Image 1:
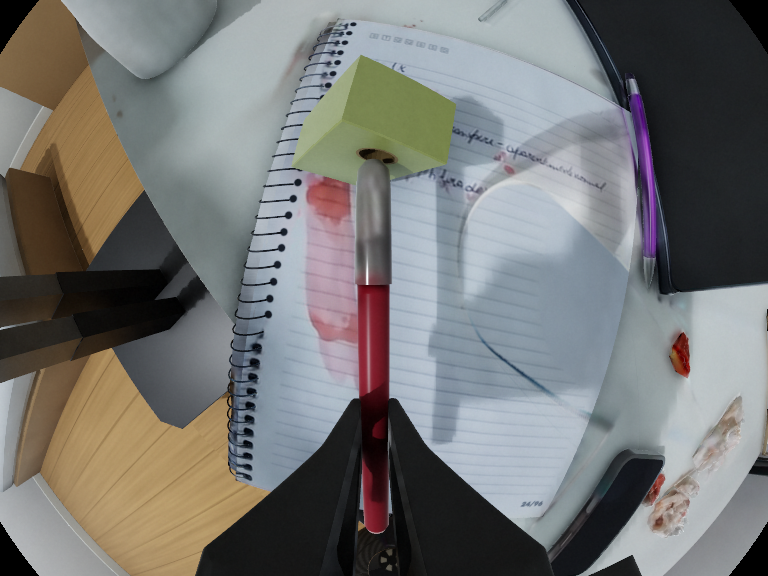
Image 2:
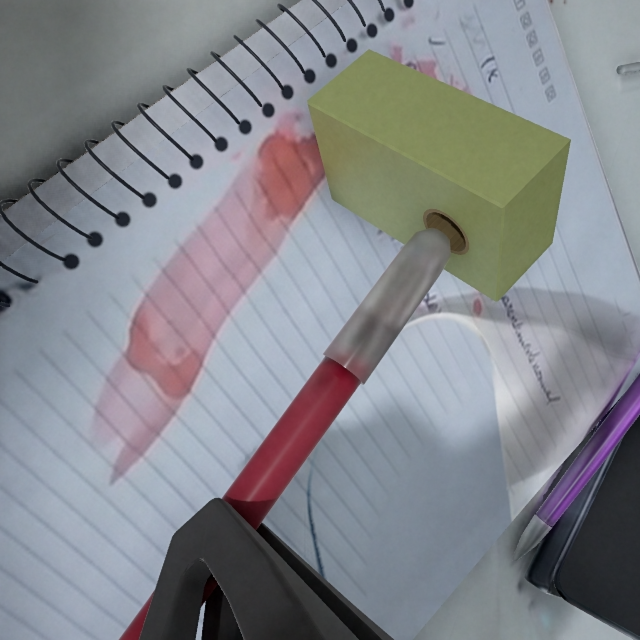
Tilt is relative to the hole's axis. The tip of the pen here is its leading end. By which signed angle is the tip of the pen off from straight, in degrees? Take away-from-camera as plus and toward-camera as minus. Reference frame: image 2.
-7°
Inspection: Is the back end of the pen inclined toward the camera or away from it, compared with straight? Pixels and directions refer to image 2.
The back end is inclined 7° away from the camera.
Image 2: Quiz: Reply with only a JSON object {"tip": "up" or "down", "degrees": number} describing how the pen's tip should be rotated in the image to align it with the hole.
{"tip": "down", "degrees": 9}
